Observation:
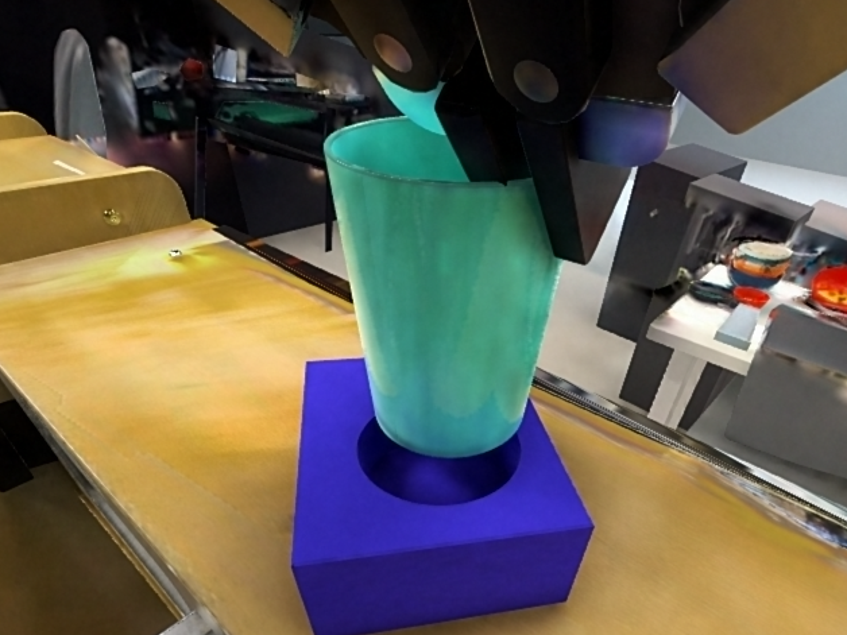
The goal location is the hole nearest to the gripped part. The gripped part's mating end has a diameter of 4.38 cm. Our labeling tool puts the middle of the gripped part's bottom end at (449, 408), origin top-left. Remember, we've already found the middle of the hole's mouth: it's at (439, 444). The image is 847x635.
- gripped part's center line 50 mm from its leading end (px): (452, 224)
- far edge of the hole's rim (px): (441, 395)
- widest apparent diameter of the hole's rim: 164 px
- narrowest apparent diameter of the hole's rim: 109 px
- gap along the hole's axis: 0.0080 m
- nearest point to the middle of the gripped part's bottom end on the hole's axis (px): (440, 422)
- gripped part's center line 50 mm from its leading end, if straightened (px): (456, 222)
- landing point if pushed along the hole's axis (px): (448, 429)

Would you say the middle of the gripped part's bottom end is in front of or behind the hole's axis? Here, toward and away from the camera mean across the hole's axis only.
behind

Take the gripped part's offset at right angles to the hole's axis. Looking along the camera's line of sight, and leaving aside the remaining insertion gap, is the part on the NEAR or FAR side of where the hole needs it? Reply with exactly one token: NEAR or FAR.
FAR

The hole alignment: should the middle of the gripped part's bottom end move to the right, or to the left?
left

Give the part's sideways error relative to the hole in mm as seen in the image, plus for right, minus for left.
+2.5 mm

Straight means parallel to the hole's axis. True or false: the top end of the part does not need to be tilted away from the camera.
False
